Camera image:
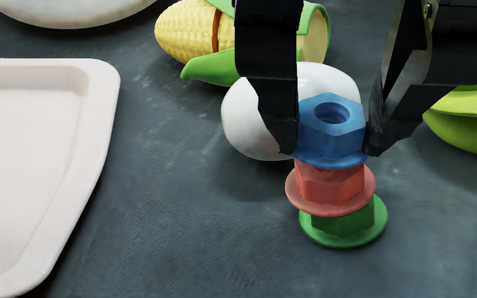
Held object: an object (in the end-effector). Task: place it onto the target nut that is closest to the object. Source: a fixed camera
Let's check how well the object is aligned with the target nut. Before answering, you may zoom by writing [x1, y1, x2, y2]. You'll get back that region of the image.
[240, 70, 390, 220]
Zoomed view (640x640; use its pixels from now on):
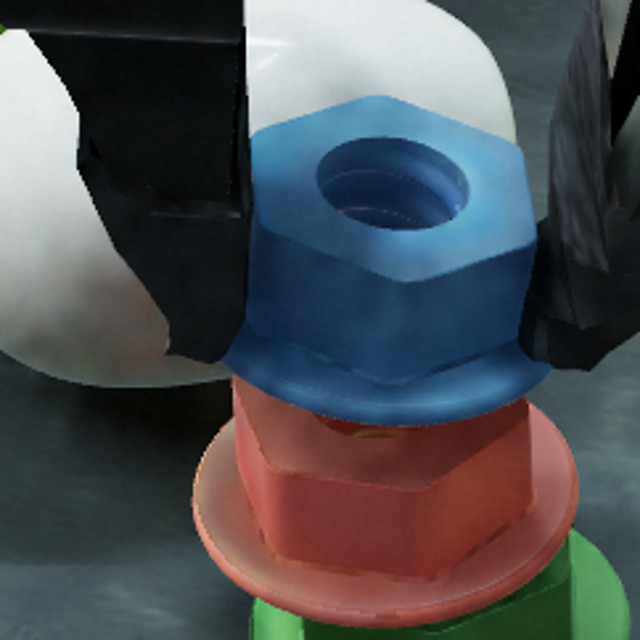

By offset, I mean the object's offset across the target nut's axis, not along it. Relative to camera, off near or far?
Far

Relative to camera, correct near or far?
Near

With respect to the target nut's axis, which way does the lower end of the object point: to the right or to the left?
left

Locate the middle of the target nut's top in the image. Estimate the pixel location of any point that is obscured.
(380, 388)

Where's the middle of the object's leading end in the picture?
(373, 304)

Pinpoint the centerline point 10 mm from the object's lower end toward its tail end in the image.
(388, 212)

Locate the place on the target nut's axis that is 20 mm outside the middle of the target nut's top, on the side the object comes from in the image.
(370, 208)

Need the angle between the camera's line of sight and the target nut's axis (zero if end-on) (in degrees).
50

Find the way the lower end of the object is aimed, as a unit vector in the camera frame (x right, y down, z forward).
[-0.08, 0.78, 0.62]

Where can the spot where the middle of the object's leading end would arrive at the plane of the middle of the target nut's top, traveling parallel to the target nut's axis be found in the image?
(377, 377)

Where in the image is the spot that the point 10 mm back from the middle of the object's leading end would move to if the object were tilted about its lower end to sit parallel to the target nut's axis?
(368, 213)

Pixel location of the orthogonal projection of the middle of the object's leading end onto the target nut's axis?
(376, 316)
